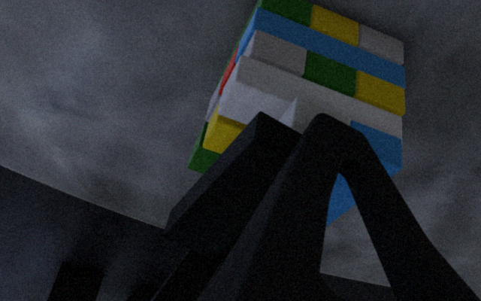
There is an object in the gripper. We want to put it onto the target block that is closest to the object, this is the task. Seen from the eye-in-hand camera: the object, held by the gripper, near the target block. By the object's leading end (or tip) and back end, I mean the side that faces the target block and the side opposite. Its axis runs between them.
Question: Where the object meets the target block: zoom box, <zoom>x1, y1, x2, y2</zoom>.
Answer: <zoom>160, 40, 360, 240</zoom>
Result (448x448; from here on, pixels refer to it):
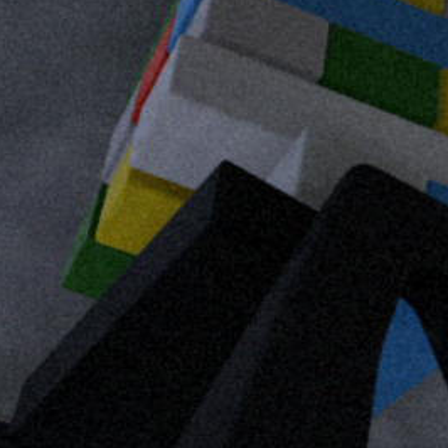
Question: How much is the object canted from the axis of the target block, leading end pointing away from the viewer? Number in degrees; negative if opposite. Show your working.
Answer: If it were straight, the object would be seen about 59° from end-on
It's seen about 50° from end-on
Its back end leans 59 - 50 = 9° toward the viewer, so its leading end points away from the viewer
Final answer: 9
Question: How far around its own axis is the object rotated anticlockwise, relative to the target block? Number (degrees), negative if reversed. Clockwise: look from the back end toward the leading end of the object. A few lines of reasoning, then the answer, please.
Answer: Across its leading end, its midline runs from [110, 282] to [224, 340]
Matched to the target block, that would run from [106, 288] to [229, 334]
So it's rolled about 10° clockwise
Final answer: -10
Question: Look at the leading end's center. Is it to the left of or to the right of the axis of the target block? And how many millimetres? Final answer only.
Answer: 3.0 mm right
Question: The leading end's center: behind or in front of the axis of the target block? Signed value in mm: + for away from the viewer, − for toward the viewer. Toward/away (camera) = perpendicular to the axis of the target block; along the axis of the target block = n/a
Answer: -8.6
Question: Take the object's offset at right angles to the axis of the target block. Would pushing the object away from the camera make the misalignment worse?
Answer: No
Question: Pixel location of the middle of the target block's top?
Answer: [161, 230]
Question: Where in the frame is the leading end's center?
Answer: [168, 312]
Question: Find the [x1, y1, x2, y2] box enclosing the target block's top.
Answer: [90, 178, 237, 277]
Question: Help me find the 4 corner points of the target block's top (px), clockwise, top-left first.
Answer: [125, 178], [237, 218], [194, 277], [90, 242]
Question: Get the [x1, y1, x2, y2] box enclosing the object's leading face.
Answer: [22, 155, 349, 429]
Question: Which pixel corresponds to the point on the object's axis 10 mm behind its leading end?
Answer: [155, 376]
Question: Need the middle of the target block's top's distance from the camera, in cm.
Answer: 15.3 cm
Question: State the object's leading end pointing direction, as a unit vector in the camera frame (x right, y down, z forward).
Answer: [0.15, -0.71, 0.69]
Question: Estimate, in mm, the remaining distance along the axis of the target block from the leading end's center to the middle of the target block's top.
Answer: 17.7 mm
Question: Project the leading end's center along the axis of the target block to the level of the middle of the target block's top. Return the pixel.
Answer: [191, 198]
